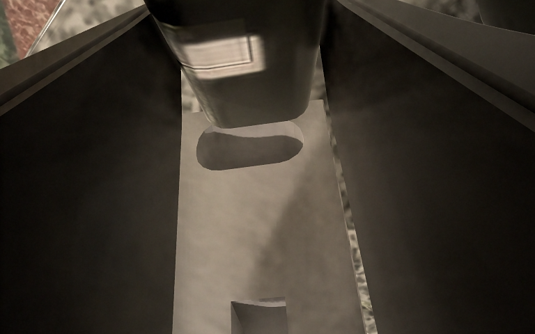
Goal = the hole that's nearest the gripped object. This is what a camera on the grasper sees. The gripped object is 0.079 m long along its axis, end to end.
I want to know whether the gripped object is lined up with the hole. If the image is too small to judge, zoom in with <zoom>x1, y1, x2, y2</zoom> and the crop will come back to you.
<zoom>140, 0, 420, 280</zoom>
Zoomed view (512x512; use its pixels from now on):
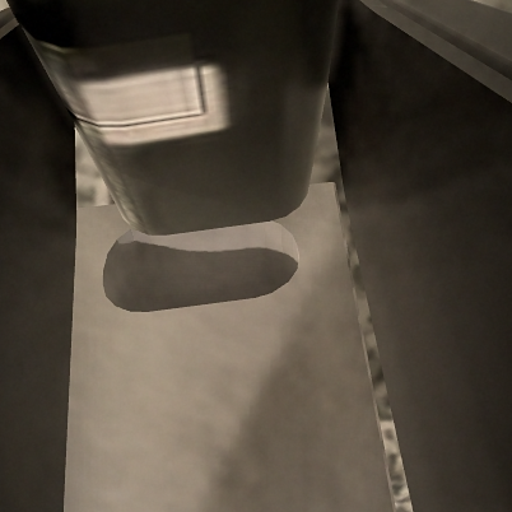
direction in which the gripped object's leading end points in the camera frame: [0.04, 0.22, 0.97]
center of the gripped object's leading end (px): (213, 185)
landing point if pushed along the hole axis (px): (223, 254)
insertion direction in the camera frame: [0.08, 0.58, 0.81]

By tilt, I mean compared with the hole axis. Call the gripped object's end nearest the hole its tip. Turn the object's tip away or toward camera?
toward

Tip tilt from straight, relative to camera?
23° away from the camera.
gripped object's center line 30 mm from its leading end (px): (193, 67)
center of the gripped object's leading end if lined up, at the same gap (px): (188, 192)
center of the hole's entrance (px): (200, 260)
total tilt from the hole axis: 23°
